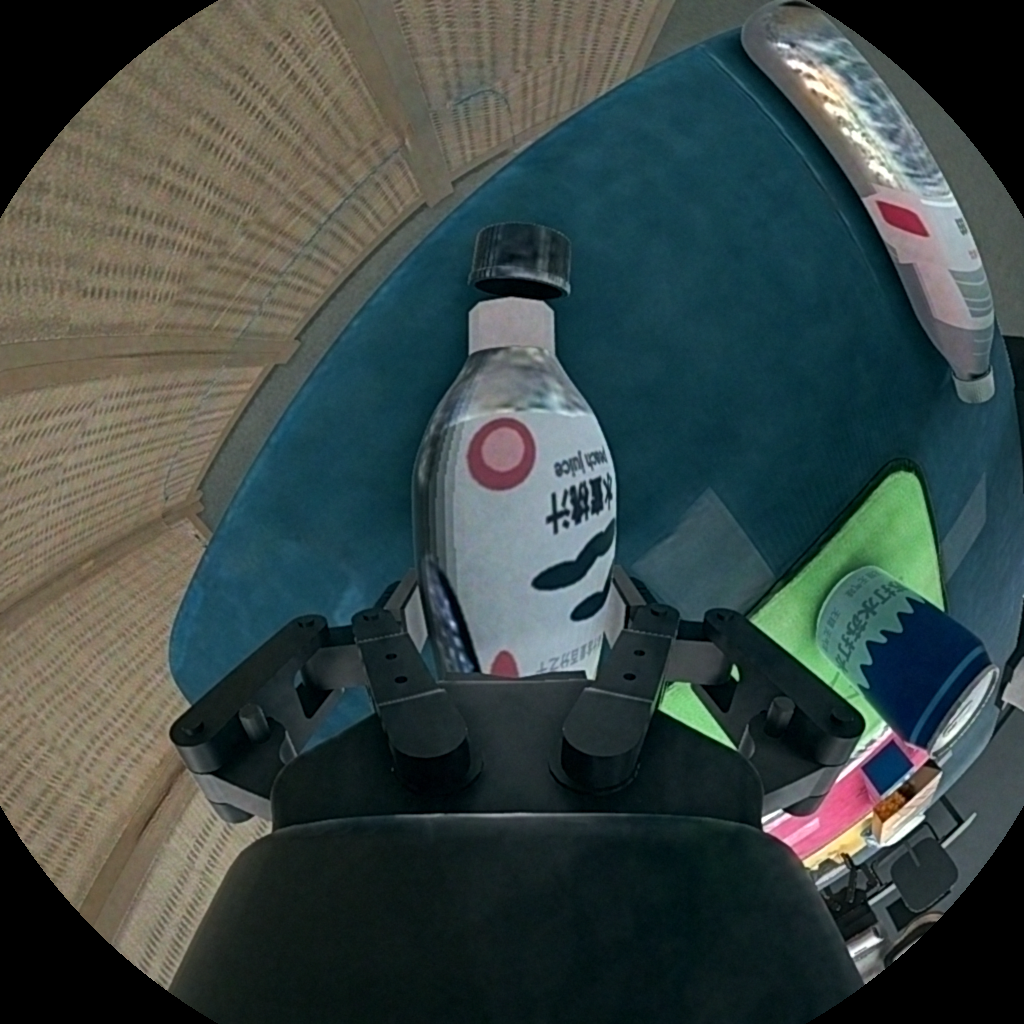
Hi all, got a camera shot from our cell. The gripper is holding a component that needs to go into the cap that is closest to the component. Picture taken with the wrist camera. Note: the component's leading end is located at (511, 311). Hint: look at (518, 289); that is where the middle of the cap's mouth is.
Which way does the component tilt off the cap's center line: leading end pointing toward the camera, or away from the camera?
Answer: Away

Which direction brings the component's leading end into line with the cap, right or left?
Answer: Right

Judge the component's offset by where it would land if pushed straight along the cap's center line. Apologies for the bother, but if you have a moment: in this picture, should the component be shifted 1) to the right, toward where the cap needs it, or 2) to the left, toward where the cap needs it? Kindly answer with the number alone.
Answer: 1

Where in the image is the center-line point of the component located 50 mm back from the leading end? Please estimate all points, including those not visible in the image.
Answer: (513, 458)

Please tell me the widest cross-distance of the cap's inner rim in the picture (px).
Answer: 89 px

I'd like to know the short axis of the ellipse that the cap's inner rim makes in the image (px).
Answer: 20 px

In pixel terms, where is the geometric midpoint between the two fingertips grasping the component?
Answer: (515, 592)

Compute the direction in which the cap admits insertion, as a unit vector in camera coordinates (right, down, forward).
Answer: [0.11, -0.95, -0.30]

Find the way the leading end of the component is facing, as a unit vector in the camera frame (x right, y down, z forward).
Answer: [-0.02, -0.98, -0.18]

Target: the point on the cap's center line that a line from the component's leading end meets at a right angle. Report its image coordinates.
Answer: (516, 310)

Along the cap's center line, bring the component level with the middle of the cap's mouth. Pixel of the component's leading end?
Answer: (513, 290)
